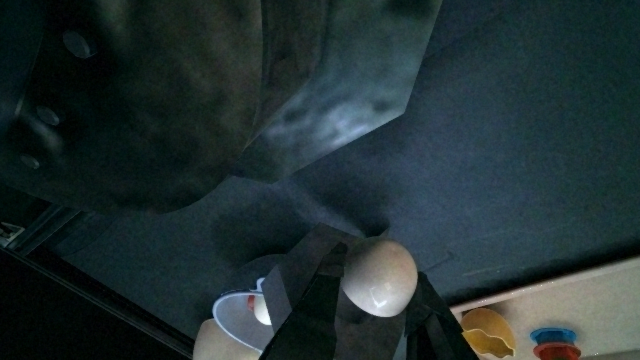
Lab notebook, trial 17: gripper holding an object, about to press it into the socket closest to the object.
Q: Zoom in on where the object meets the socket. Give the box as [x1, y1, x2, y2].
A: [270, 170, 460, 360]
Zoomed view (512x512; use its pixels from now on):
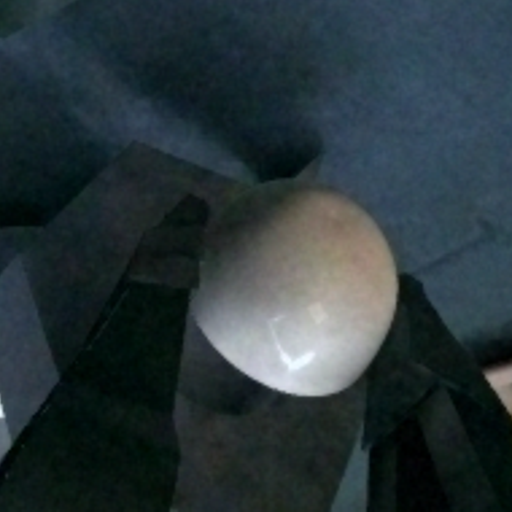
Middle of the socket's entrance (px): [213, 318]
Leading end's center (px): [277, 302]
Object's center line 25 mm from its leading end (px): [331, 224]
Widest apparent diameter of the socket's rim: 196 px
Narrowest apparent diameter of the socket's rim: 141 px
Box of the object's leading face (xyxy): [183, 221, 370, 399]
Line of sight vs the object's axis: 42°
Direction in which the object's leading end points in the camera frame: [-0.28, 0.76, 0.59]
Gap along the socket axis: 19 mm
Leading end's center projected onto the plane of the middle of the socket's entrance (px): [225, 339]
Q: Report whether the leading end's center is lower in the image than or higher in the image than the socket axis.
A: Lower
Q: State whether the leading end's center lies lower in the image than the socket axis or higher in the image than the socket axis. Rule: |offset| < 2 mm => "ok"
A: Lower
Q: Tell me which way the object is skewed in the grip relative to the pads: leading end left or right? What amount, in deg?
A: Right, 4°
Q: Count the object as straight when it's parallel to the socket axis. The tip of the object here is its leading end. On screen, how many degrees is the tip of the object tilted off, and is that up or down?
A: 13°, down
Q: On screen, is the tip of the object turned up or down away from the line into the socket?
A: down
